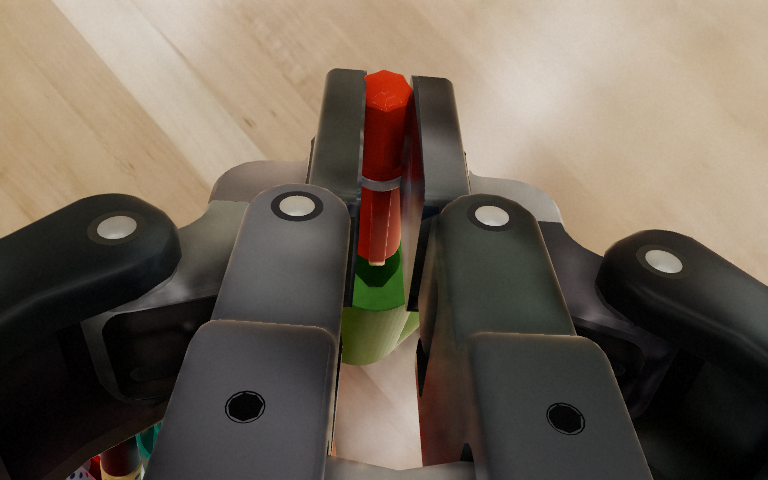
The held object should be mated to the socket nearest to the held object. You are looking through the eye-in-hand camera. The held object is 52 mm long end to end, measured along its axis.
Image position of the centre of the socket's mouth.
(374, 260)
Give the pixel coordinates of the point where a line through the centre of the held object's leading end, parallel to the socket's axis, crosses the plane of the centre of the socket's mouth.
(367, 275)
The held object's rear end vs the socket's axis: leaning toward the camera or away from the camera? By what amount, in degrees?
Toward, 1 deg
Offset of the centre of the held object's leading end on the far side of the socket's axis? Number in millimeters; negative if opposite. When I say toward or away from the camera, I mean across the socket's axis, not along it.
-4.6
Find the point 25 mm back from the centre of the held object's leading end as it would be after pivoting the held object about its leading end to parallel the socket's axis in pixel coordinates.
(390, 183)
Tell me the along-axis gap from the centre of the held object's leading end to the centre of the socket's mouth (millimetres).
18.5 mm
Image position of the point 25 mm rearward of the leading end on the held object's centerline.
(379, 183)
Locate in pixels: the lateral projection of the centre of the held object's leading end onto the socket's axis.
(383, 225)
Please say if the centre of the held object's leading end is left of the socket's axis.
Yes
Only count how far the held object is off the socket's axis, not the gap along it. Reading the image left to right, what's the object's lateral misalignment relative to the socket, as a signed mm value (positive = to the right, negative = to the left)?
-0.8 mm
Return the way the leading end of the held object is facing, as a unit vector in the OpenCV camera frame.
[-0.04, 0.46, 0.89]
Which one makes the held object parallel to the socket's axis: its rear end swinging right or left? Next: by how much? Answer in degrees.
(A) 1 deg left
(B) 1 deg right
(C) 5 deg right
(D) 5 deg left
C
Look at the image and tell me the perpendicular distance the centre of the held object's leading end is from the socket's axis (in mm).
4.7 mm
